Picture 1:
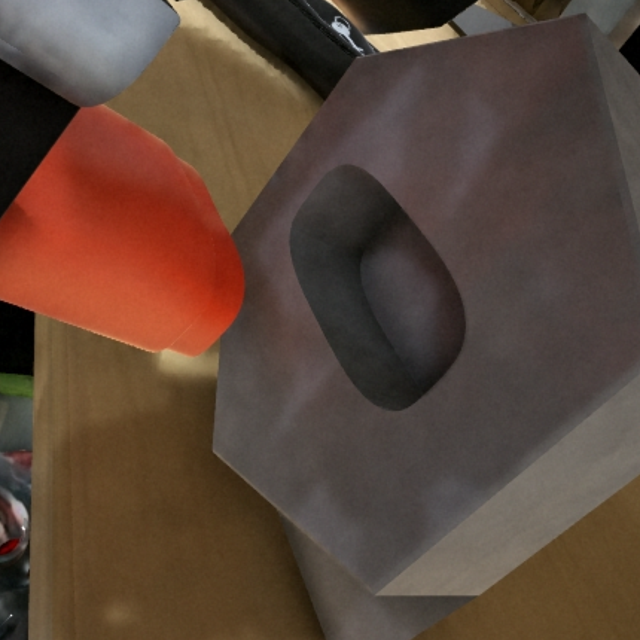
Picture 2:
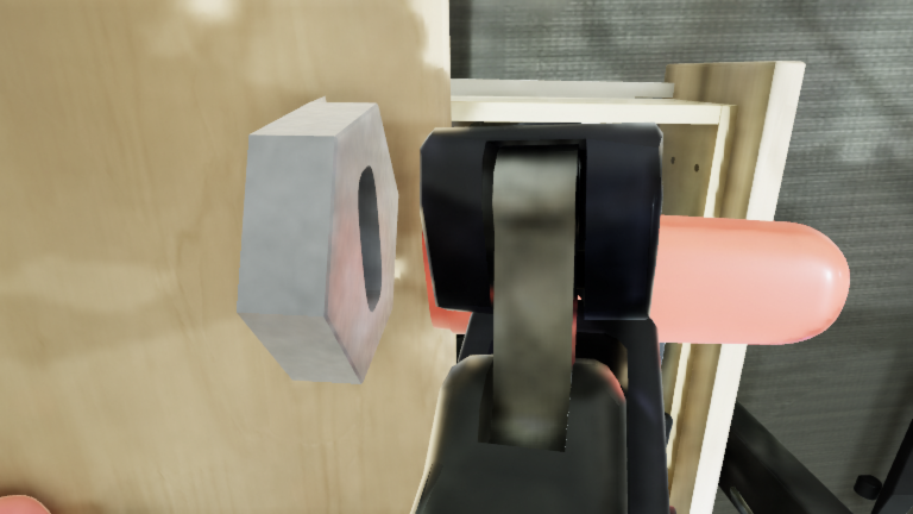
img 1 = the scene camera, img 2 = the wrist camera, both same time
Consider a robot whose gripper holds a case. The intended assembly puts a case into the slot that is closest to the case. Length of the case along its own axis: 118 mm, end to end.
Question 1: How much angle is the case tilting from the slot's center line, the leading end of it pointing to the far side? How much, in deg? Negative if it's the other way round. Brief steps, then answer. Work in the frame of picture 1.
If it were straight, the case would be seen about 65° from end-on
It's seen about 58° from end-on
Its tail end leans 65 - 58 = 7° to the near side, so its leading end points to the far side
=> 7

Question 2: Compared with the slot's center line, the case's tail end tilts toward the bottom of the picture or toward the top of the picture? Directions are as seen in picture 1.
up

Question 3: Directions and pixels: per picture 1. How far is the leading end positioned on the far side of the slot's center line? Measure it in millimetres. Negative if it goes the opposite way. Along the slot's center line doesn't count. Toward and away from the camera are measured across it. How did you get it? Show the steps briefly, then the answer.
Picture 1: leading end at (184, 249), slot at (361, 272)
Picture 2: leading end at (433, 272), slot at (371, 241)
Let g be the gap along the axis, d the offset away from picture 1's camera, and s the offset downward in picture 1
s ≈ 6.9 mm
In picture 1 it looks 27.0 mm out along the axis: 0.76 g + 0.65 d - 0.03 s = 27.0
In picture 2 it looks 20.7 mm out along the axis: 0.97 g + 0.2 d + 0.16 s = 20.7
Solving: g = 15.2 mm, d = 24.0 mm
=> 24.0
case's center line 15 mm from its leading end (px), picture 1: (102, 209)
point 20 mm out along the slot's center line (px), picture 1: (248, 221)
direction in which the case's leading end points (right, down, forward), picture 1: [0.66, 0.33, 0.68]
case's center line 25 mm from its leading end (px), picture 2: (508, 274)
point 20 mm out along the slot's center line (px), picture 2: (439, 243)
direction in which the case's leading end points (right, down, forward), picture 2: [-0.97, -0.03, 0.25]
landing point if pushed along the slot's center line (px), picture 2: (387, 270)
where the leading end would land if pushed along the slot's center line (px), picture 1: (261, 279)

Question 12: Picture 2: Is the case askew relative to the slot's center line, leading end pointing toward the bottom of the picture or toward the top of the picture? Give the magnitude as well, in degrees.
0 degrees

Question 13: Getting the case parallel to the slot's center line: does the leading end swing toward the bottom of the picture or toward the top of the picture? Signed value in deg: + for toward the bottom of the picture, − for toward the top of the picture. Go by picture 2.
0
